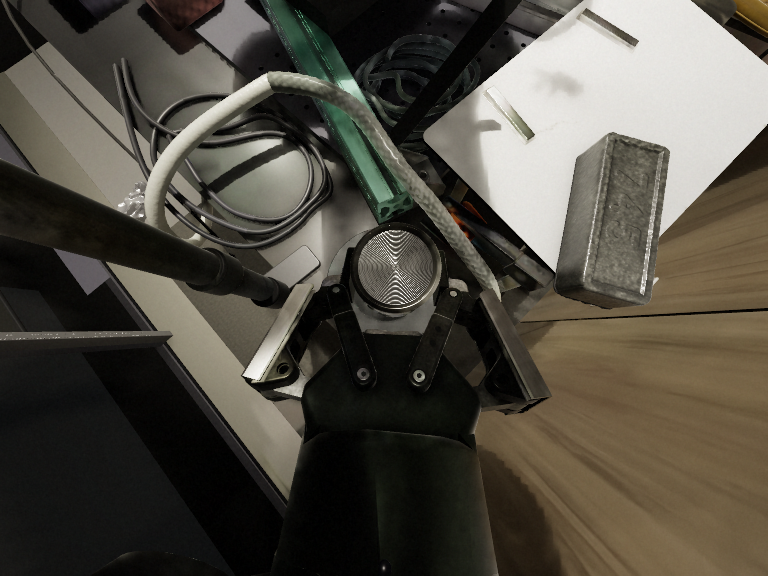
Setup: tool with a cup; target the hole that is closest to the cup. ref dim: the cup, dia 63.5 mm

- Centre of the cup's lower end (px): [393, 280]
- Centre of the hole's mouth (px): [385, 283]
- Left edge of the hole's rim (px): [349, 284]
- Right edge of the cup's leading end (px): [429, 280]
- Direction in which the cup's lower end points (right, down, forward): [0.02, 0.09, 1.00]

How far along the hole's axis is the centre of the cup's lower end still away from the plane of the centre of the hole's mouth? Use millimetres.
Unclear when looking along the axis: roughly 0 to 15 mm. A side view would settle it.
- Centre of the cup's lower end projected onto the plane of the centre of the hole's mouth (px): [393, 281]
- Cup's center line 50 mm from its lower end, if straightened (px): [395, 267]

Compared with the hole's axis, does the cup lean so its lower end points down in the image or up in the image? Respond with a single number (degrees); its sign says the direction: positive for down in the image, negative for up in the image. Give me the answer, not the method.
-4

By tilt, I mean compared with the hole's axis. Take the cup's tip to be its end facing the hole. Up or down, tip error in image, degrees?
Up 4°

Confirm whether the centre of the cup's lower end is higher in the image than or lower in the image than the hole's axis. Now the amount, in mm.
Higher, 2.0 mm
